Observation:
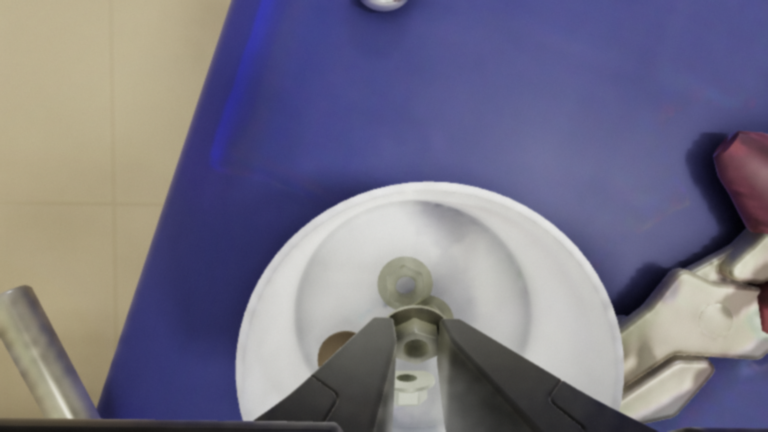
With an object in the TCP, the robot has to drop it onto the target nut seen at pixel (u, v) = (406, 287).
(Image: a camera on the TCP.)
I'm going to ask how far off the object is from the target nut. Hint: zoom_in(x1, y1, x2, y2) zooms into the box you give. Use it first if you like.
zoom_in(340, 240, 490, 390)
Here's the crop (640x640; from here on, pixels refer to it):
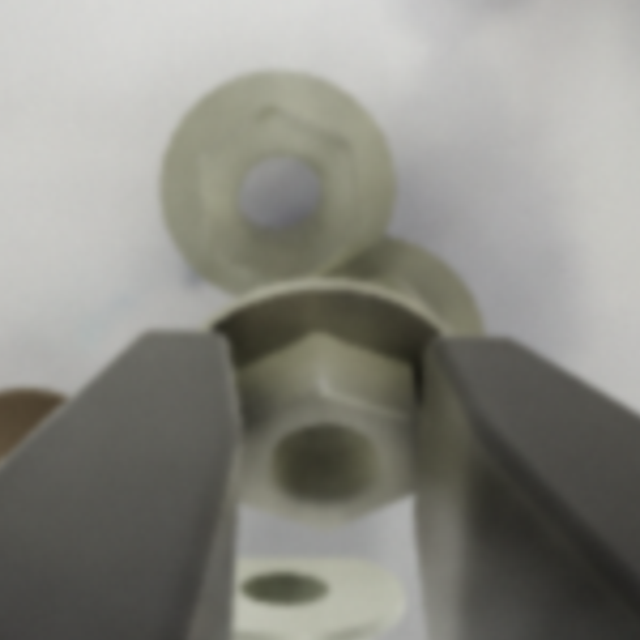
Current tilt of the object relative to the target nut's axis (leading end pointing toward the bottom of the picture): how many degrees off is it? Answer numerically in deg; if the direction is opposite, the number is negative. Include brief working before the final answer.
Leading end at [317, 380]
10 mm back along its center line: [330, 544]
If it were straight, that would be at [335, 440]
The difference has a component of 114.5 px toward the bottom of the picture
At about 21.91 px/mm, that's 114.5 / 21.91 = 5.2 mm
Its back end leans asin(5.2 / 10) = 31° that way, so its leading end points toward the top of the picture
Final answer: -31
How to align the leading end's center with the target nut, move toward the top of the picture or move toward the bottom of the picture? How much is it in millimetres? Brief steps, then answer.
Leading end at [317, 380], target nut at [283, 202]
Gap along the axis ≈ 18.6 mm
Pushed straight on, it lands at [292, 292]
Its miss has a component of 89.9 px toward the bottom of the picture
Scale that way ≈ 17.33 px/mm
Offset = 89.9 / 17.33 = 5.2 mm
Final answer: 5.2 mm up
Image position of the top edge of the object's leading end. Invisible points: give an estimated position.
[323, 276]
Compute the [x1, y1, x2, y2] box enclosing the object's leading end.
[175, 276, 459, 476]
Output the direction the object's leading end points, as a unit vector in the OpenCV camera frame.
[-0.01, -0.57, 0.82]
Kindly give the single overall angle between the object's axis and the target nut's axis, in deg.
31
